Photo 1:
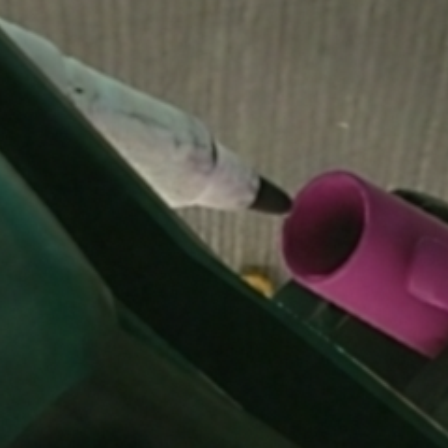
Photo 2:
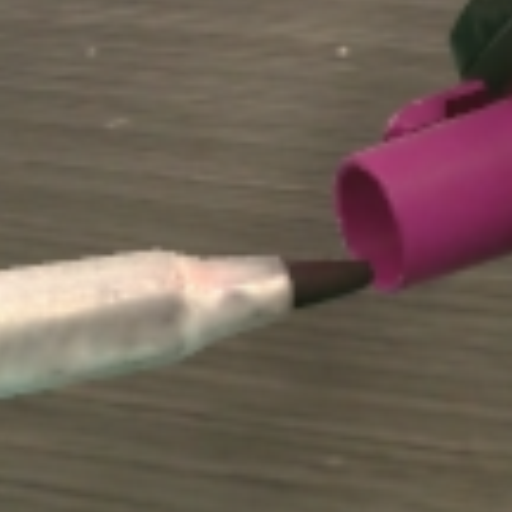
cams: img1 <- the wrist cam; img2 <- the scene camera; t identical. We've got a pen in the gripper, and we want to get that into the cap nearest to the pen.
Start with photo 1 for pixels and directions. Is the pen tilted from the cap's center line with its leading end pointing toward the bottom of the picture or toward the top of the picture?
up
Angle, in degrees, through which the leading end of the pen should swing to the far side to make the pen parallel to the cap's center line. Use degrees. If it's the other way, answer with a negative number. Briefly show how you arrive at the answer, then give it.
Leading end at (289, 207)
20 mm back along its center line: (150, 149)
If it were straight, that would be at (138, 121)
The difference has a component of 21.5 px to the near side
At about 7.44 px/mm, that's 21.5 / 7.44 = 2.9 mm
Its rear end leans asin(2.9 / 20) = 8° that way, so its leading end points to the far side
Final answer: -8
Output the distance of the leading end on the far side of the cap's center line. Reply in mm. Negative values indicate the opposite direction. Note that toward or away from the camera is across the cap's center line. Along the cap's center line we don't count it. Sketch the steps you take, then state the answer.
Photo 1: leading end at (289, 207), cap at (324, 225)
Photo 2: leading end at (373, 271), cap at (368, 226)
Let g be the gap along the axis, d the offset away from photo 1's camera, and s the offset downward in photo 1
s ≈ 0.1 mm
In photo 1 it looks 3.5 mm out along the axis: 0.72 g + 0.69 d = 3.5
In photo 2 it looks 0.7 mm out along the axis: 0.91 g - 0.16 d - 0.38 s = 0.7
Solving: g = 1.4 mm, d = 3.6 mm
Final answer: +3.6
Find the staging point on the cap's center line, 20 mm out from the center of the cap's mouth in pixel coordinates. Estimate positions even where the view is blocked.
(173, 139)
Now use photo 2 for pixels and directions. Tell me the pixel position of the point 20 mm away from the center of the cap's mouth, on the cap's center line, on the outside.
(122, 312)
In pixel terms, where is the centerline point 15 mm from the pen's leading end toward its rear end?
(181, 303)
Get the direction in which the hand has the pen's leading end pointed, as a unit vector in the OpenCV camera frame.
[0.93, -0.13, 0.34]
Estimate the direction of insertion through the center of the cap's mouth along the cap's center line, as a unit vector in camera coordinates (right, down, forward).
[0.89, -0.29, 0.34]
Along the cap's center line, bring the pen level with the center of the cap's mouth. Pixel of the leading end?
(390, 265)
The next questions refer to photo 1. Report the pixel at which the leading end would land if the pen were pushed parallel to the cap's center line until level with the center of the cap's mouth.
(299, 213)
